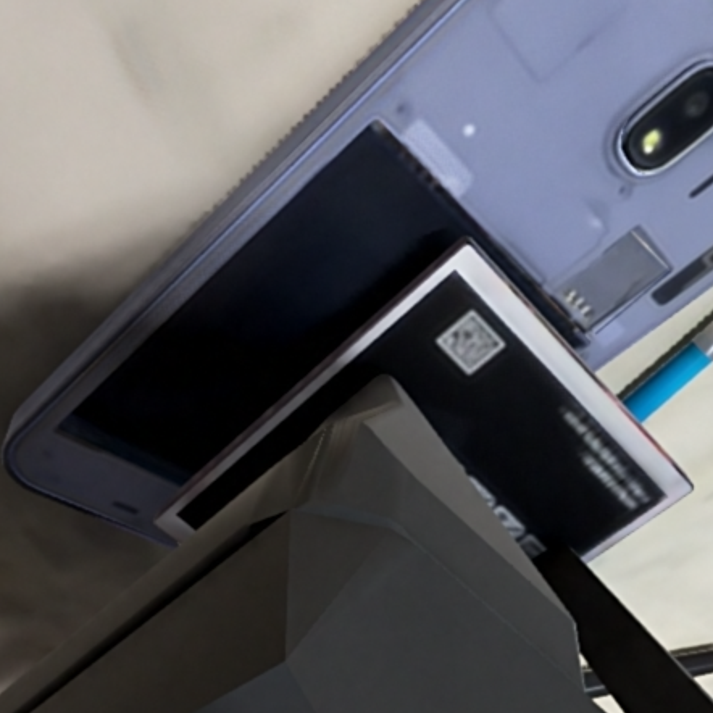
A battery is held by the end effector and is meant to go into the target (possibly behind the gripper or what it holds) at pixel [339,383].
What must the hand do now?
Tilt the battery's rear end 10 deg to the right and 19 deg further from the camera, pivoting on its leading end. Shift the battery 9.5 mm to the left and 18.0 mm nearer to the camera. Then push it straight in.
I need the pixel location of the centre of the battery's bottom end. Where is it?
(417, 490)
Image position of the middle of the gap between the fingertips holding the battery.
(453, 485)
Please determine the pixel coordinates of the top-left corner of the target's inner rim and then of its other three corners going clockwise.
(52, 427), (376, 113), (594, 343), (316, 550)
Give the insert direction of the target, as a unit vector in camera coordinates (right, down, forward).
[-0.20, -0.59, 0.78]
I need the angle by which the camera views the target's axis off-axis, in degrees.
42
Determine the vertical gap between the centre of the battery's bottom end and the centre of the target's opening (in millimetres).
15.1
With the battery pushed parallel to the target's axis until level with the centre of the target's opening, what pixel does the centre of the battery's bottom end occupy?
(401, 433)
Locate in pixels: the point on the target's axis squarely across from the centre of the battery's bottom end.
(351, 440)
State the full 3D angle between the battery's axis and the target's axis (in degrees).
21
